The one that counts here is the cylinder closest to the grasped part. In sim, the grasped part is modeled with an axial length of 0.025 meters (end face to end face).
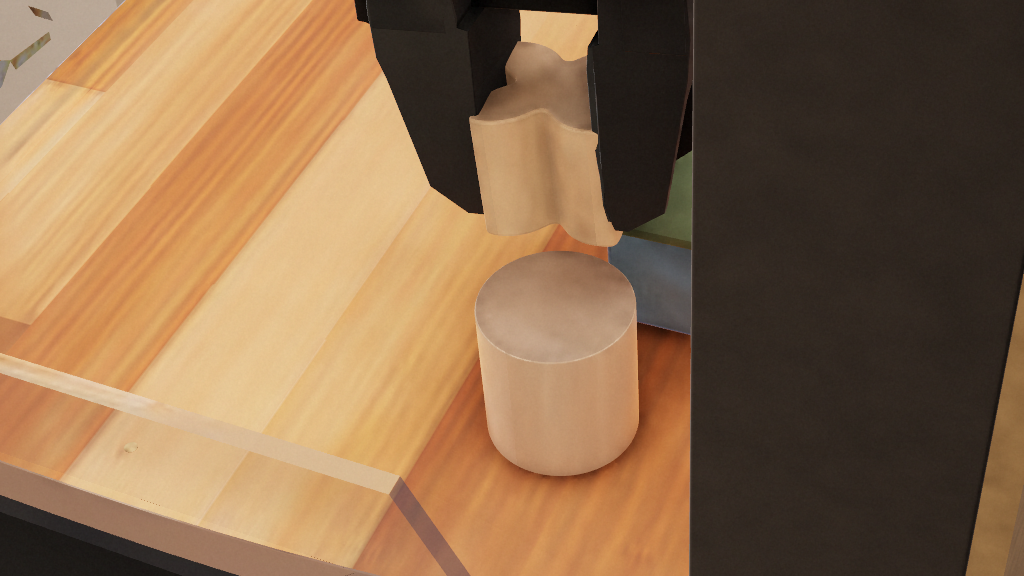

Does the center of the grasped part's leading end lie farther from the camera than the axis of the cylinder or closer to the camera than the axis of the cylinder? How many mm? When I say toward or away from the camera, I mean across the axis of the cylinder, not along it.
16.1 mm farther
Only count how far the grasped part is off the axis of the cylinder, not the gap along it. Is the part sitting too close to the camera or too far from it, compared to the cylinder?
Too far
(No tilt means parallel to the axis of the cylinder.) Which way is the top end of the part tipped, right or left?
It's tipped left.
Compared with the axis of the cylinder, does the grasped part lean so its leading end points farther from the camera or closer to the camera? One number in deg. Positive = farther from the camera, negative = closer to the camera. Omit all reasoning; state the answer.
-3
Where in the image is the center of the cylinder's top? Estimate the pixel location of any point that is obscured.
[554, 303]
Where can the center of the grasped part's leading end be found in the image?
[569, 200]
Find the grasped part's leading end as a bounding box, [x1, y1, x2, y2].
[483, 153, 652, 250]
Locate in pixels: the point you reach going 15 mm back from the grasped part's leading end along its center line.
[561, 132]
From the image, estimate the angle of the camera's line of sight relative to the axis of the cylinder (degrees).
46
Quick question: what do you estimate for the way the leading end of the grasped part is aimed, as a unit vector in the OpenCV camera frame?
[0.11, 0.75, 0.65]
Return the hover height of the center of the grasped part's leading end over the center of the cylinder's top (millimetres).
10.2
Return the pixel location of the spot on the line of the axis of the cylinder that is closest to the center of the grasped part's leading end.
[552, 261]
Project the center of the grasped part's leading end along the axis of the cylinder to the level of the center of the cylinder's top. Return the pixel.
[571, 242]
